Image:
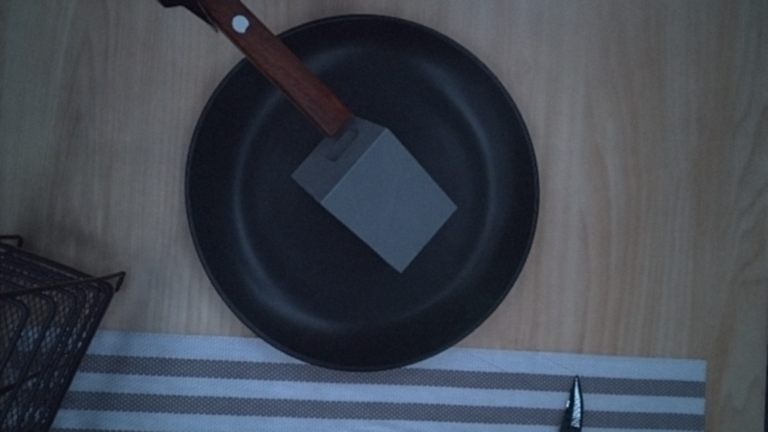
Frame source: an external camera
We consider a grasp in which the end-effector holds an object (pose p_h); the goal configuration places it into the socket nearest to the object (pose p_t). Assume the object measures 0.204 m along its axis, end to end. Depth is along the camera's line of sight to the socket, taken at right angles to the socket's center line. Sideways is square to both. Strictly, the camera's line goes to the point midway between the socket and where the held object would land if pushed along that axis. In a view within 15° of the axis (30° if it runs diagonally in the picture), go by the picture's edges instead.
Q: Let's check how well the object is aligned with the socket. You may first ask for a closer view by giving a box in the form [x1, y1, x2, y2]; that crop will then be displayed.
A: [230, 30, 420, 220]
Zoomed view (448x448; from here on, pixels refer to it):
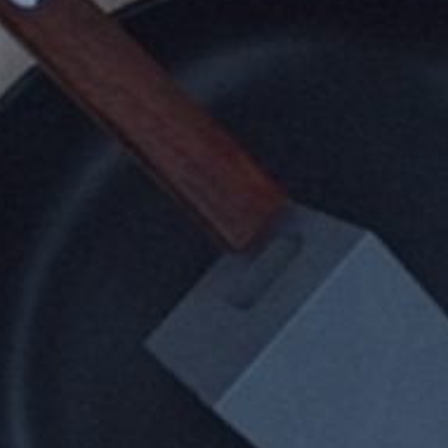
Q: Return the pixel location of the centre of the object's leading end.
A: [260, 227]
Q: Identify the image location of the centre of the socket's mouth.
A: [265, 269]
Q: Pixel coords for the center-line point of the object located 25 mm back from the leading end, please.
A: [171, 137]
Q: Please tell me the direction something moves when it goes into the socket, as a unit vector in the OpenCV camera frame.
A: [0.60, 0.57, 0.57]
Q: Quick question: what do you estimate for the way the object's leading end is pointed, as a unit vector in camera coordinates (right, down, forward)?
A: [0.66, 0.62, 0.44]
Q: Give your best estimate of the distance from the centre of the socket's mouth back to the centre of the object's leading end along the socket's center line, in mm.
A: 3.6
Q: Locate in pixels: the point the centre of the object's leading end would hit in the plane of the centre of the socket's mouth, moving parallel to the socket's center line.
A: [271, 239]
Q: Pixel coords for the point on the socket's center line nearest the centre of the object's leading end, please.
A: [253, 258]
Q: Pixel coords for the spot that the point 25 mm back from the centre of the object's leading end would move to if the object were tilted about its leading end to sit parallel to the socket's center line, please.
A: [175, 139]
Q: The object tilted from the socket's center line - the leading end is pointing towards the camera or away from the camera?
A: Towards
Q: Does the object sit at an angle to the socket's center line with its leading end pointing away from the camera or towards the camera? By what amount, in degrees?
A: 9° towards
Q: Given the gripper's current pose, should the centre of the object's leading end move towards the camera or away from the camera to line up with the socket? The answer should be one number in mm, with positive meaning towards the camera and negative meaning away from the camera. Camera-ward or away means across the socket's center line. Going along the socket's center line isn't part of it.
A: 8.6
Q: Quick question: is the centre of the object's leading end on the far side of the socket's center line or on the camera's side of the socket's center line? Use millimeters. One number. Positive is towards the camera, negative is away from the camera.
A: -8.6
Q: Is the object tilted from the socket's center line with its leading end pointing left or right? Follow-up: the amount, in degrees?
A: 1° right
